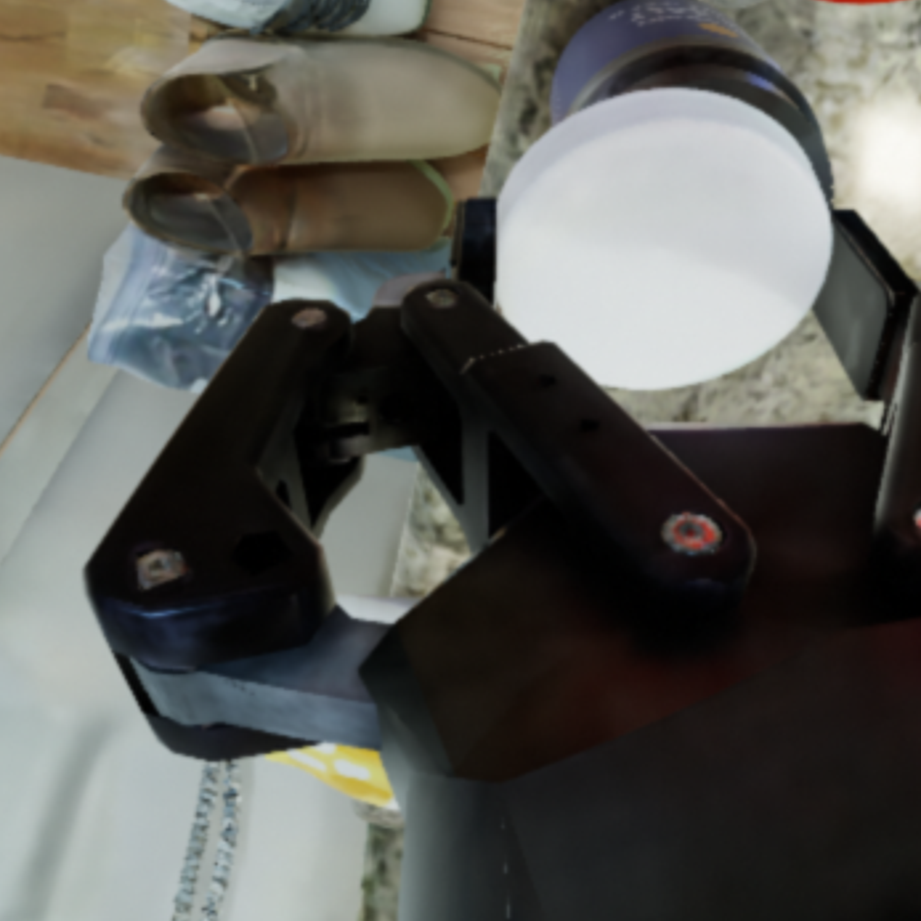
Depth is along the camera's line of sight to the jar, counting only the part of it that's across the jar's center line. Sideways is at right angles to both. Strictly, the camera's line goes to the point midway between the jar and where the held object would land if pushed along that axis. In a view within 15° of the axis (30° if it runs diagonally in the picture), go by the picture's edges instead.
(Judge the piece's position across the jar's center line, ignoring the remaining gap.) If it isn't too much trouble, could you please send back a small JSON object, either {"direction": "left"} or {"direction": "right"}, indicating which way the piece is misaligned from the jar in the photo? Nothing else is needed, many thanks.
{"direction": "left"}
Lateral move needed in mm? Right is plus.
11.2 mm
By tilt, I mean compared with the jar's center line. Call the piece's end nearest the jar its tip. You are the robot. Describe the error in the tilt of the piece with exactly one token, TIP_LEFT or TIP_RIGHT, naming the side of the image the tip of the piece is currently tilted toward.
TIP_RIGHT
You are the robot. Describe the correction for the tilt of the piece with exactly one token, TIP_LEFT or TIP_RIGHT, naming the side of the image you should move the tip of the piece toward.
TIP_LEFT
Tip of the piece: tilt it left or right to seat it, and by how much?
Left by 5°
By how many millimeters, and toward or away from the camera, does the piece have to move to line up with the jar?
6.1 mm away from the camera.
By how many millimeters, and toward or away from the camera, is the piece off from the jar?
6.1 mm toward the camera.
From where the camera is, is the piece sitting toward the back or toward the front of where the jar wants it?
front
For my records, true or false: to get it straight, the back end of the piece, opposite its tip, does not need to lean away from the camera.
True
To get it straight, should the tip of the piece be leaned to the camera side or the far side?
Lean it 11° to the far side.
